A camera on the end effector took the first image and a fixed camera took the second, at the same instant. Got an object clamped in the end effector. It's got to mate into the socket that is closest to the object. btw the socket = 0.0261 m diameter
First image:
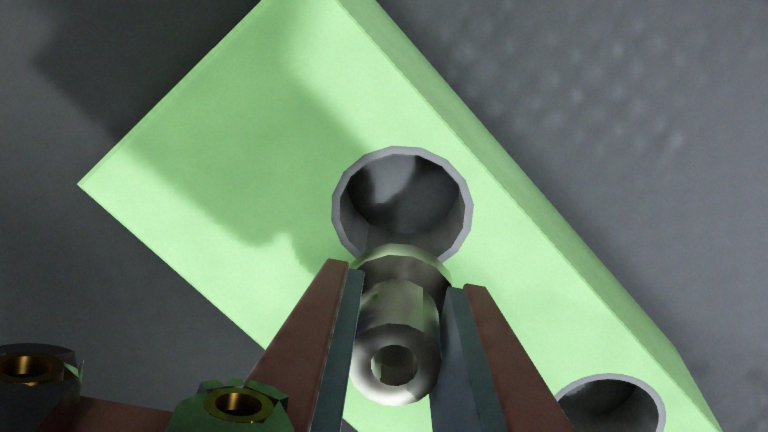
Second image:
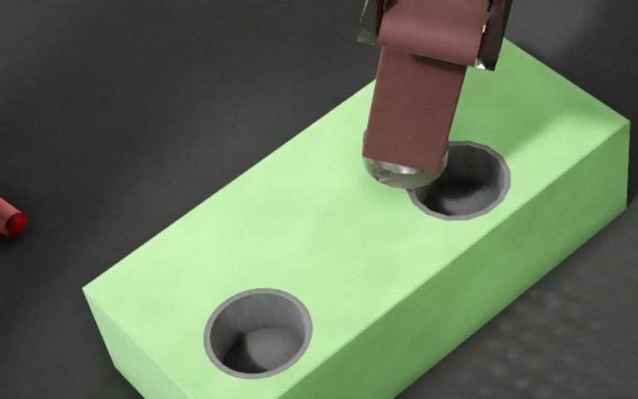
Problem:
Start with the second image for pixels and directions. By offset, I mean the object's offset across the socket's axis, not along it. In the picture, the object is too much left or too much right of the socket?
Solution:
Too much left
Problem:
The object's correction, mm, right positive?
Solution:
14.2 mm
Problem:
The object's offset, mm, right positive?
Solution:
-14.2 mm
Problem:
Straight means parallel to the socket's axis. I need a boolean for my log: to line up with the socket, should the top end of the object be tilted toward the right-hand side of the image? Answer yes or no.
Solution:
no
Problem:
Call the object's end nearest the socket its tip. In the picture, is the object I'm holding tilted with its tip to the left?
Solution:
Yes
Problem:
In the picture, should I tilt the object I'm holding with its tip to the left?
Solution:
No
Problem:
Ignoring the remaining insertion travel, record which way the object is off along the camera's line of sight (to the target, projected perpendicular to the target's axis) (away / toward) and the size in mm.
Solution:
Away, 1.4 mm
